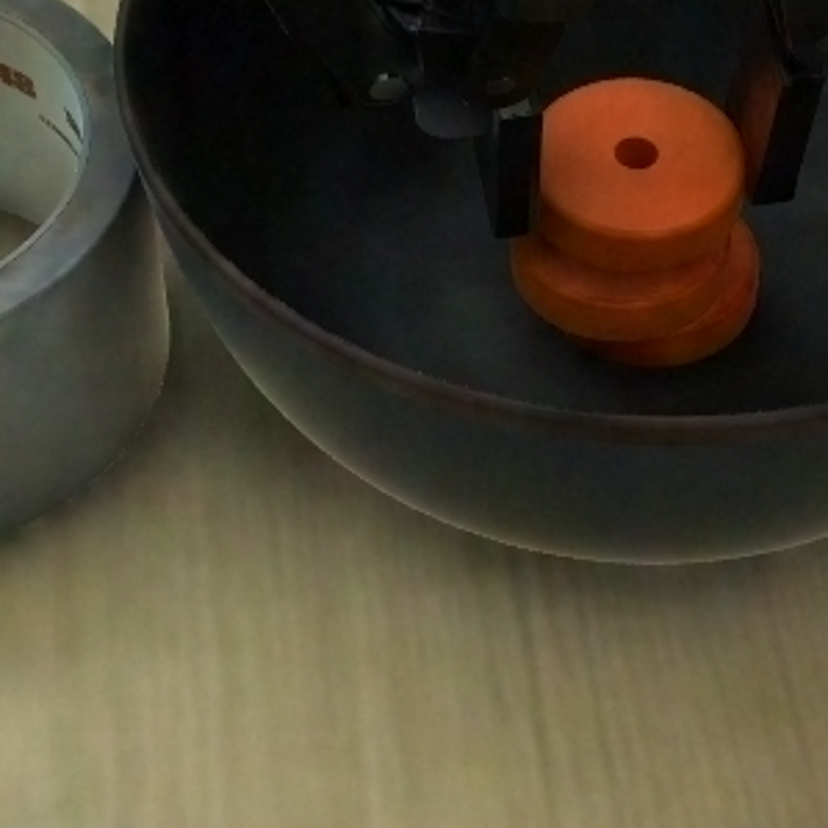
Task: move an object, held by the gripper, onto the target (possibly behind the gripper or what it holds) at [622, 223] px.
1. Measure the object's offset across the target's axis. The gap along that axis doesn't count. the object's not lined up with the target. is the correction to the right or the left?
to the left
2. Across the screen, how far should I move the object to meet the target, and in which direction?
1.5 mm to the left
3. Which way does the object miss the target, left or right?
right
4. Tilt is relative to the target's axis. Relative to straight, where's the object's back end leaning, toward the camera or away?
It's leaning toward the camera.
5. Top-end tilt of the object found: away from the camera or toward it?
The top end is tilted 3.7° toward the camera.
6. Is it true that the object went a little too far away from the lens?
Yes
